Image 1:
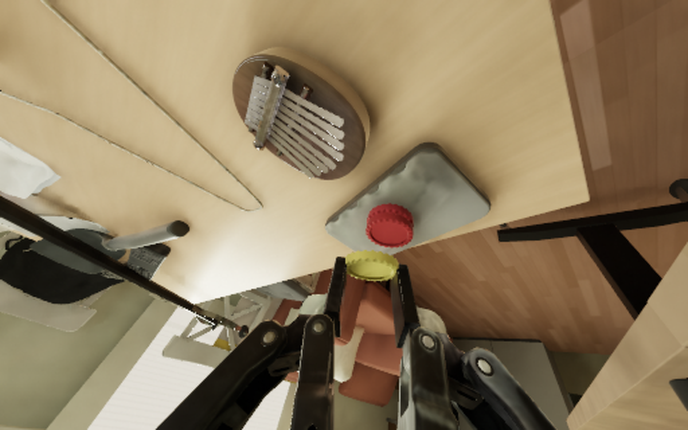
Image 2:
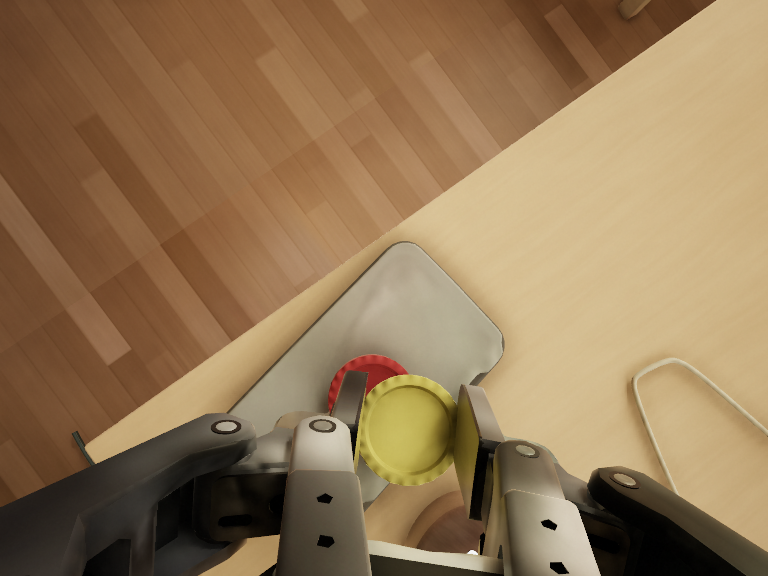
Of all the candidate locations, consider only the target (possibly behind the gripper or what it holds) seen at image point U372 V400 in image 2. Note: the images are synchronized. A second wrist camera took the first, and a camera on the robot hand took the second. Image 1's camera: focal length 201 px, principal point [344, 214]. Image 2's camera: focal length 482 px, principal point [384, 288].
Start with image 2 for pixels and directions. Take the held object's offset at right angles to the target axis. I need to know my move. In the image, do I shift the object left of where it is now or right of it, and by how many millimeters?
Left of it, 8.9 mm
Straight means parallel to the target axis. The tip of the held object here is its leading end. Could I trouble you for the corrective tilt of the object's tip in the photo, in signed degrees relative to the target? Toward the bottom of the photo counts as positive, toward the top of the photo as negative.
-5.6°
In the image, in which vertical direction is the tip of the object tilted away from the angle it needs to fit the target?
Down
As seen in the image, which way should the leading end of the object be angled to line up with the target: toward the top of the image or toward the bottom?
top
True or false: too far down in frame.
True
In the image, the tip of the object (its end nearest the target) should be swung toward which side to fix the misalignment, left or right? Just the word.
left
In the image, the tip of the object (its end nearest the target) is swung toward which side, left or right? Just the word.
right
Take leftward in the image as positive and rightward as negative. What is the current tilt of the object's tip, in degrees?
-5.1°
